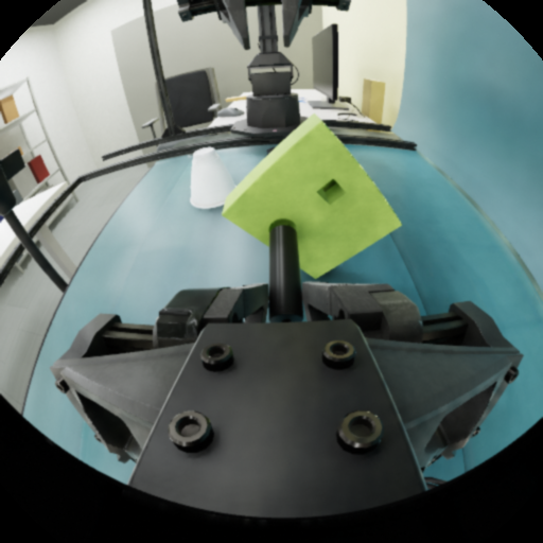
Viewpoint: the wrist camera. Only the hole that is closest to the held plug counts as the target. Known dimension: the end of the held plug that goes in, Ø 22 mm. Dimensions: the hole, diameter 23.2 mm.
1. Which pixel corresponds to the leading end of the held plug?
(283, 234)
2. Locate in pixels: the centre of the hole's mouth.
(282, 229)
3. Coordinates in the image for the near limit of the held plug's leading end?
(282, 224)
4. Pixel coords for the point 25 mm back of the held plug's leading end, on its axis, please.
(284, 259)
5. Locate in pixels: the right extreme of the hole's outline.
(296, 229)
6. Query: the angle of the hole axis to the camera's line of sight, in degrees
39
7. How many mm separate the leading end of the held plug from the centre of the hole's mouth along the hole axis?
8.0 mm
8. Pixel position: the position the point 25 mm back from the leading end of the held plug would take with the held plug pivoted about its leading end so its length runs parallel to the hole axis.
(284, 256)
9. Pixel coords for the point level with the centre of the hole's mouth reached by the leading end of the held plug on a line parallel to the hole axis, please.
(282, 227)
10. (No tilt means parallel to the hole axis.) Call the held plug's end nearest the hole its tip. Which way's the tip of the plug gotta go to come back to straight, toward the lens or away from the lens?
Away
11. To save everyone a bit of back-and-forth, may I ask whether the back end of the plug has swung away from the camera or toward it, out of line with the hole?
Away
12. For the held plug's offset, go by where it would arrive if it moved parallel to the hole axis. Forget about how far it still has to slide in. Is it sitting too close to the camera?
Yes
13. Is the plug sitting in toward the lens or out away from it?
in
